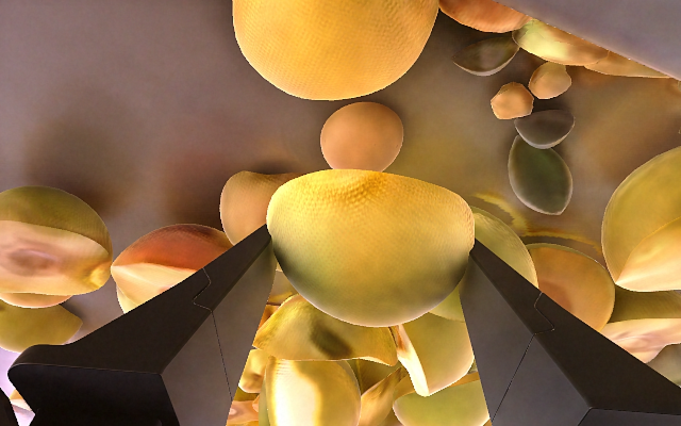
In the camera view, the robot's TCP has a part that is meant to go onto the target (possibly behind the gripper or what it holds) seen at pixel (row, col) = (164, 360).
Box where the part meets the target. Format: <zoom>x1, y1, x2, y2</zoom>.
<zoom>160, 76, 510, 426</zoom>
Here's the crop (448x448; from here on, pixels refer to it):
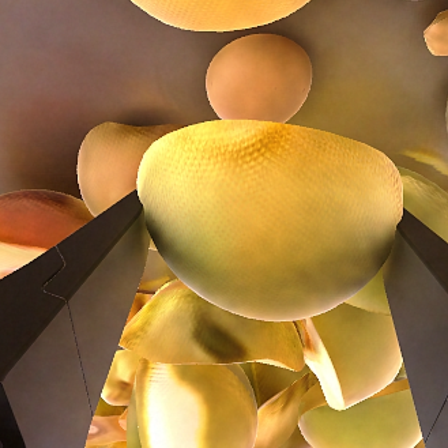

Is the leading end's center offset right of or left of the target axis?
Right

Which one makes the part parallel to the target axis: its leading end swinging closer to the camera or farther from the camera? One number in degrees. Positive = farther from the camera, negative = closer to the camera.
+3.9

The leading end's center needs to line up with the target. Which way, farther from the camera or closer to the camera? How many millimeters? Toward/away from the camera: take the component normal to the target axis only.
3 mm farther

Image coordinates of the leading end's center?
[266, 190]

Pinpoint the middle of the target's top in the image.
[257, 113]

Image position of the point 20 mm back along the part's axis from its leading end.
[264, 264]

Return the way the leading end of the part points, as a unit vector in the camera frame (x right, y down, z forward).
[0.07, -0.83, 0.55]

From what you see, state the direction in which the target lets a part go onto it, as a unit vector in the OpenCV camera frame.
[0.06, -0.79, 0.61]

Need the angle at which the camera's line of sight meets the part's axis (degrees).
57.8

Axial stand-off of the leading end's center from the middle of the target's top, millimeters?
28 mm

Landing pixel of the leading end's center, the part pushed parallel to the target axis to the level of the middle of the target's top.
[269, 107]
